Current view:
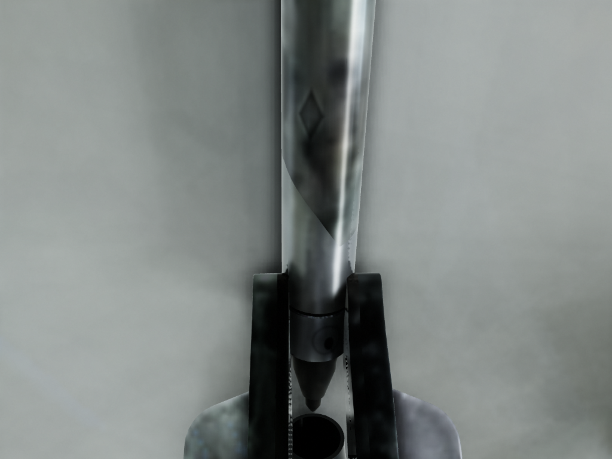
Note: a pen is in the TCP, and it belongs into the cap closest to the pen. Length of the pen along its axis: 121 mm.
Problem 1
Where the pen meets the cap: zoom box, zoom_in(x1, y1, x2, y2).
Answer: zoom_in(200, 269, 390, 459)
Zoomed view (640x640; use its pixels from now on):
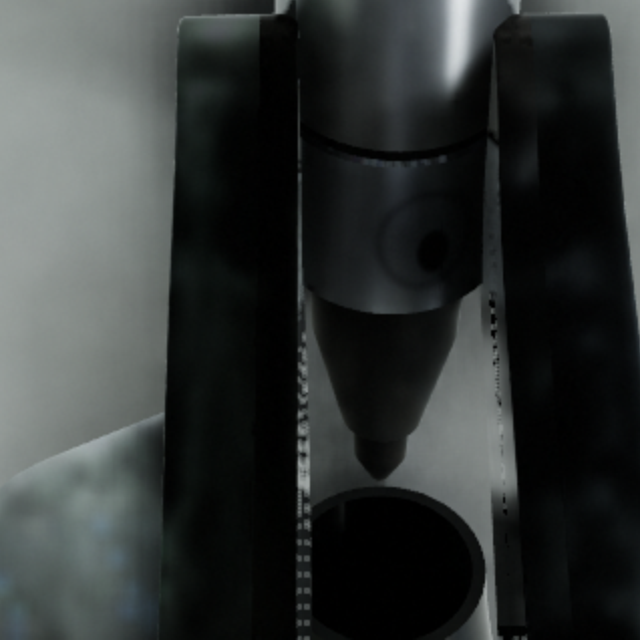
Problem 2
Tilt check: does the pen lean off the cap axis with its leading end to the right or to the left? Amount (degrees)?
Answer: left, 1.0°
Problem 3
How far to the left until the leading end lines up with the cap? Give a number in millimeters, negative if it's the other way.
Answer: -0.3
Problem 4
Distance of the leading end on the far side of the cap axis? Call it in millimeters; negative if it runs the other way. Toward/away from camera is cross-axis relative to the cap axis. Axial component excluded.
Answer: 2.5
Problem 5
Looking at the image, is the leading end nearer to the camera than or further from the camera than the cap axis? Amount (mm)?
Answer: further, 2.5 mm
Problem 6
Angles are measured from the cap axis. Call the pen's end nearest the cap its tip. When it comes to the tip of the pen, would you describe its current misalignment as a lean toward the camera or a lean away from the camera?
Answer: Away
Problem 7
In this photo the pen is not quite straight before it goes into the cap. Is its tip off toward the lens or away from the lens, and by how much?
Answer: Away from the lens, 1.8°
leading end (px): (379, 474)
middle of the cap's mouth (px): (382, 566)
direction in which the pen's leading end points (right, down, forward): [-0.02, 0.86, 0.50]
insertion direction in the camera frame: [0.00, 0.88, 0.48]
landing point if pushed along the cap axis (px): (378, 539)
